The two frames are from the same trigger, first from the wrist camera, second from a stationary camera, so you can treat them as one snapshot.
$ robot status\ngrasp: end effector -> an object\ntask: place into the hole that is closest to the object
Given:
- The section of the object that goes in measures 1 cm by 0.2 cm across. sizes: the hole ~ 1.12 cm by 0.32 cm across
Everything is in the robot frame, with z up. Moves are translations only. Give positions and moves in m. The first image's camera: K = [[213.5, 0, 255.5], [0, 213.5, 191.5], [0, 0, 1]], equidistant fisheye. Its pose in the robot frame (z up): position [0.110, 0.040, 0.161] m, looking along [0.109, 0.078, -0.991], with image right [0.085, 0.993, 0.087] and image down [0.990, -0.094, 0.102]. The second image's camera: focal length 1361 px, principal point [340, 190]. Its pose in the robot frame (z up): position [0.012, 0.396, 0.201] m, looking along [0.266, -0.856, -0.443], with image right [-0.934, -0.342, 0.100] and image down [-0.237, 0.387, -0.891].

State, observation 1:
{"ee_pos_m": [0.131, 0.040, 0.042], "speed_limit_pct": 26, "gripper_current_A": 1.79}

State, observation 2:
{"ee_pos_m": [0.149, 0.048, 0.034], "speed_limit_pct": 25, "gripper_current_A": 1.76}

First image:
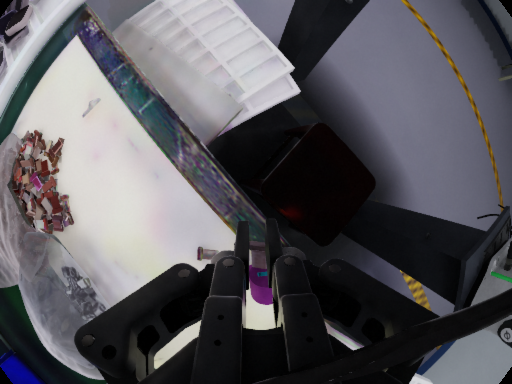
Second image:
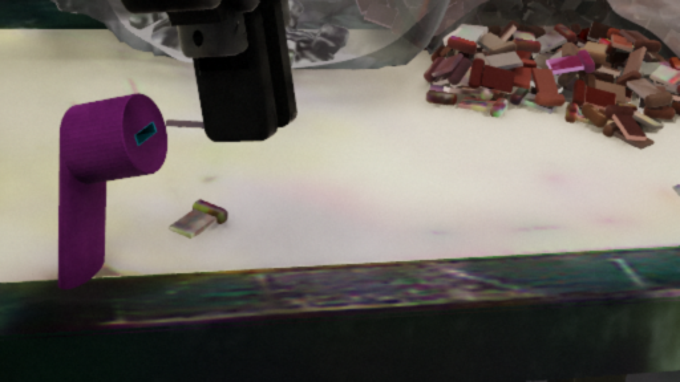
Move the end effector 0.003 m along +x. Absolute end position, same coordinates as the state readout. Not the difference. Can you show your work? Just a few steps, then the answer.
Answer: Now at [0.149, 0.048, 0.034]
Move by [0.003, 0.000, 0.000]
x: 0.149 + 0.003 = 0.152
y: 0.048 + 0.000 = 0.048
z: 0.034 + 0.000 = 0.034
Answer: [0.152, 0.048, 0.034]
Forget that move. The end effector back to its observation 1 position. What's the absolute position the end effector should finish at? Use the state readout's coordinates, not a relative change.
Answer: [0.131, 0.040, 0.042]
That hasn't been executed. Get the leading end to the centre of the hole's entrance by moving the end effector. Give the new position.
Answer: [0.156, 0.053, 0.031]
